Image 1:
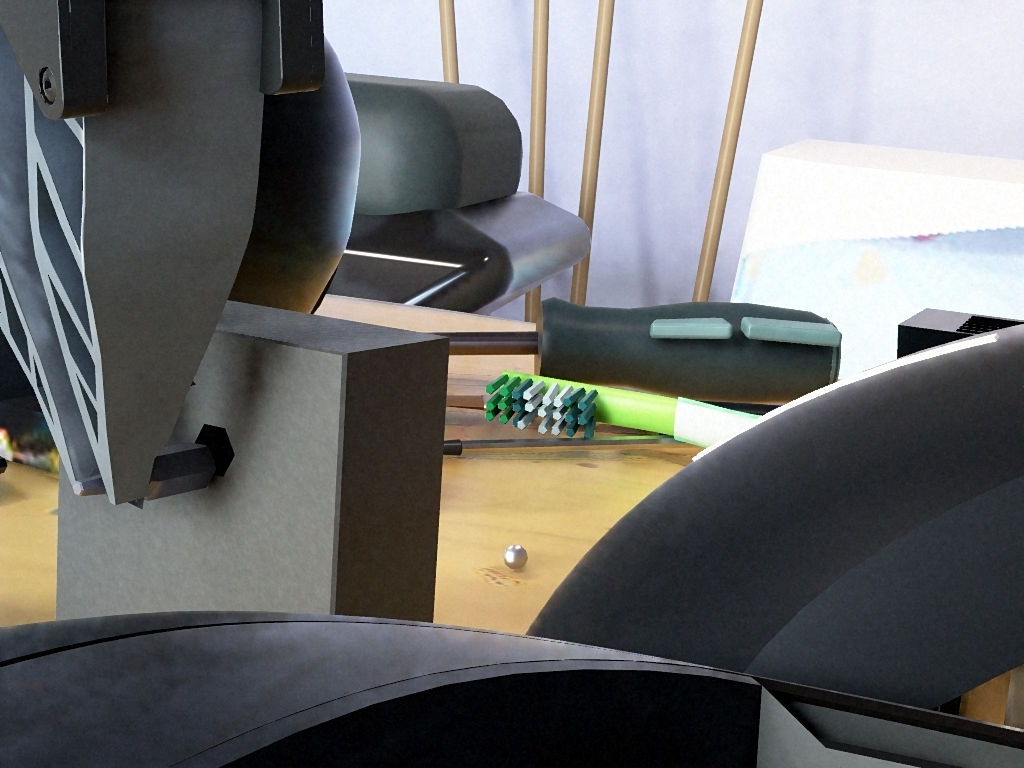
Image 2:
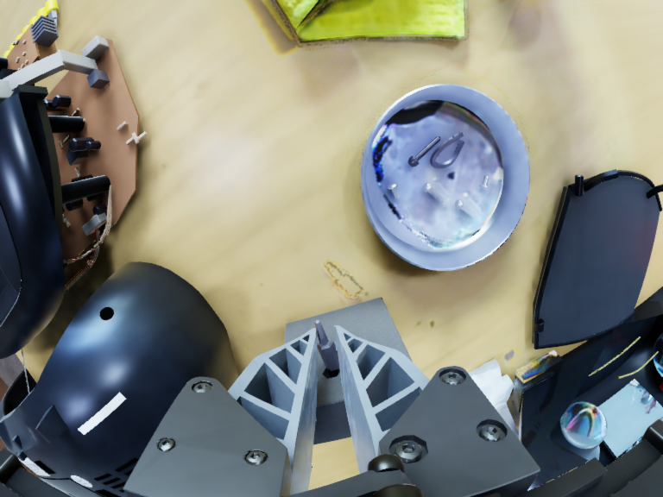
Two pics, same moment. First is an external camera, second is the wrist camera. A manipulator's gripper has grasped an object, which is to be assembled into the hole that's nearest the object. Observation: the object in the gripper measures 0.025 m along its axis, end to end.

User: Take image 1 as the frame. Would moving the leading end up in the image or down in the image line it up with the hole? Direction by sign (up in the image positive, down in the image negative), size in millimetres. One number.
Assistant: 1.6
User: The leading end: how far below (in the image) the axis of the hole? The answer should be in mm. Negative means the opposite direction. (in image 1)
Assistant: 1.6
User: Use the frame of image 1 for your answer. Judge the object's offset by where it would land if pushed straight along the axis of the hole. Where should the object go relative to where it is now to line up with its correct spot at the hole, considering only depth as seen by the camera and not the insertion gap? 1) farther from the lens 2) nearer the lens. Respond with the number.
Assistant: 2
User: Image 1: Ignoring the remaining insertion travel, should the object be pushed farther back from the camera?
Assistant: No.
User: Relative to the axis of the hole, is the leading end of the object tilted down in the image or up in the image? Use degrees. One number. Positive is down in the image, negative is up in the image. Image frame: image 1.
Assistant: 0
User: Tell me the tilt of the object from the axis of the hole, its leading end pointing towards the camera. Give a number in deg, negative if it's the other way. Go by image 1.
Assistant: -2
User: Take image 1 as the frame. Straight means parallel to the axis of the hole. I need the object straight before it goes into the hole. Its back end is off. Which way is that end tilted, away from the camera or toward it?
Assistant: Toward the camera.
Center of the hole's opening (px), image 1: (213, 450)
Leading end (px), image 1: (201, 464)
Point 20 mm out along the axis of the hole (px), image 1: (113, 471)
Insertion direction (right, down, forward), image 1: [0.55, -0.11, 0.83]
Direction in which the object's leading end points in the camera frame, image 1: [0.52, -0.10, 0.85]
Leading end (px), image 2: (334, 366)
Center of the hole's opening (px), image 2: (331, 371)
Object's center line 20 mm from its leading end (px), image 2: (319, 330)
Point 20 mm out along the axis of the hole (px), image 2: (317, 335)
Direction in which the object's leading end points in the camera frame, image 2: [0.30, 0.89, 0.33]
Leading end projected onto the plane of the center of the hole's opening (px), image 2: (335, 367)
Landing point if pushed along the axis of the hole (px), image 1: (204, 463)
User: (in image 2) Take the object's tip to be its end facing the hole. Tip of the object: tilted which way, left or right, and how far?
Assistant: 2° to the right
